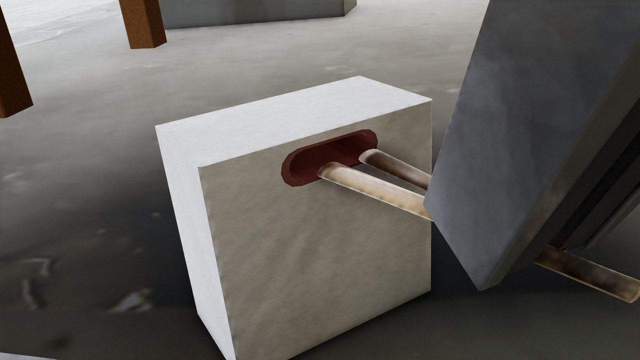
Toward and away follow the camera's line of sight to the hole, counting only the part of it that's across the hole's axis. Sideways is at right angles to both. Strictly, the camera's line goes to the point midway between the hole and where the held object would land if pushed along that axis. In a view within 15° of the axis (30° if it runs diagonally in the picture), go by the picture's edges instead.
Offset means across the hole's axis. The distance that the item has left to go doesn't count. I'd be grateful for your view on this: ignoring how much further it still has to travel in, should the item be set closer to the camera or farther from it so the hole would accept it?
closer
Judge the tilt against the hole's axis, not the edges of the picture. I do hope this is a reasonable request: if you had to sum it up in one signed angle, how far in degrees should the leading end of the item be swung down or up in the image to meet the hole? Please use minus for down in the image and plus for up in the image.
+4°
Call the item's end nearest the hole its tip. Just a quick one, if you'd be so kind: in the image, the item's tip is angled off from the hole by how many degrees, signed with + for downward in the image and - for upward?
+4°
